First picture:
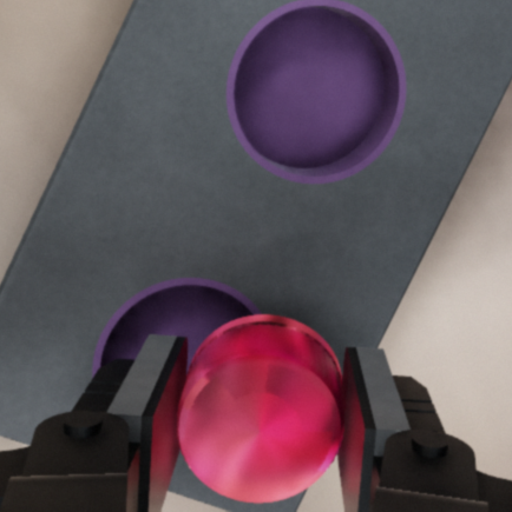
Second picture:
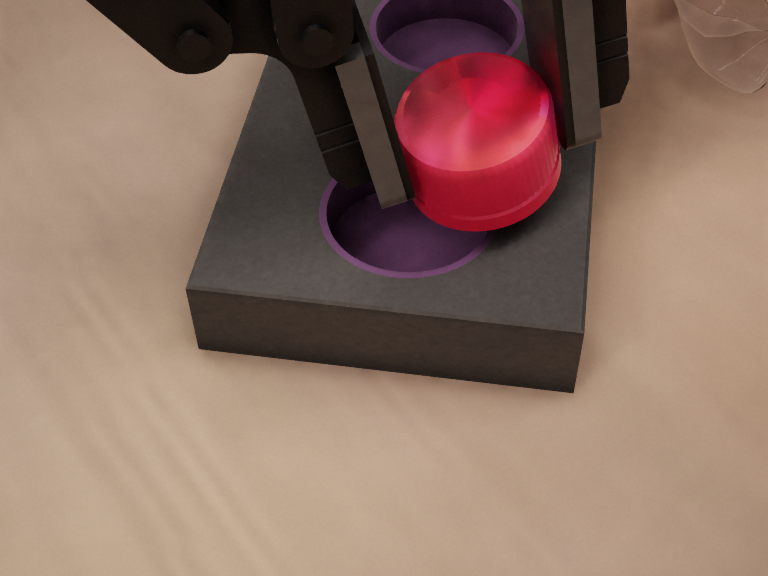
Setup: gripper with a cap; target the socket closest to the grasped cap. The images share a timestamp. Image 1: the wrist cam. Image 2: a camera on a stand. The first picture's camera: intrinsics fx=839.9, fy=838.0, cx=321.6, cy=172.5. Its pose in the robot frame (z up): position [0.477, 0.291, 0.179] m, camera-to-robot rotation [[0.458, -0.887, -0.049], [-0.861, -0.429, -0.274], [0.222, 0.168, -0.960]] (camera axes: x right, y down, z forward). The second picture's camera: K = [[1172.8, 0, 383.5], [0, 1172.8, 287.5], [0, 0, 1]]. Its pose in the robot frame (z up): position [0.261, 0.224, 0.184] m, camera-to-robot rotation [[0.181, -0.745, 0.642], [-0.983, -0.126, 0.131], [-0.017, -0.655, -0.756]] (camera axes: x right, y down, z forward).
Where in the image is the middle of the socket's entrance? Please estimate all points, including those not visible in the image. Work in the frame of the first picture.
[185, 365]
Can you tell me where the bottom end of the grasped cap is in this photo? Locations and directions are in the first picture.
[264, 387]
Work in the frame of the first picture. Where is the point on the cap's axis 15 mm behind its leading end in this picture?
[260, 428]
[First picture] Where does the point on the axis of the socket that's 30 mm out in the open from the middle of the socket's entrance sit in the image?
[198, 436]
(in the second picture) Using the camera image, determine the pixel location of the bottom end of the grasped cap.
[483, 168]
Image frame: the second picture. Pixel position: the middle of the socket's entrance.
[409, 209]
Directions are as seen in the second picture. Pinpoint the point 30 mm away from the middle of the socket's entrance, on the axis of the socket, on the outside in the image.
[409, 90]
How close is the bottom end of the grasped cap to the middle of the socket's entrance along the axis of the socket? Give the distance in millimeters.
8.7 mm
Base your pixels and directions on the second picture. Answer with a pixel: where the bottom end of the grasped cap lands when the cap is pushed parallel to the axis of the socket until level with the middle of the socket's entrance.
[481, 200]
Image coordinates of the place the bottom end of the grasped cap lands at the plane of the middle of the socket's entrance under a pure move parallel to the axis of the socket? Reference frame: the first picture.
[257, 369]
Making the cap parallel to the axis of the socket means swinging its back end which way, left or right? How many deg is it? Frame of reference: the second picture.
right, 10°
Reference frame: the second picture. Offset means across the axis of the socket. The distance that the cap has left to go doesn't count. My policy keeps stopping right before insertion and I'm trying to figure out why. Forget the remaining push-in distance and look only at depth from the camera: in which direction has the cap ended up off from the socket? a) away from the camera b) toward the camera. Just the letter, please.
a
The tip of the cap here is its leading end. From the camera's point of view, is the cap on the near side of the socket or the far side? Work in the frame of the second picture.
The far side.
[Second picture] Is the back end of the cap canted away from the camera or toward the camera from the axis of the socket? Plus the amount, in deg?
toward, 8°
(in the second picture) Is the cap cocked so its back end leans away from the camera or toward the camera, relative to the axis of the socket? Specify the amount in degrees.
toward, 8°
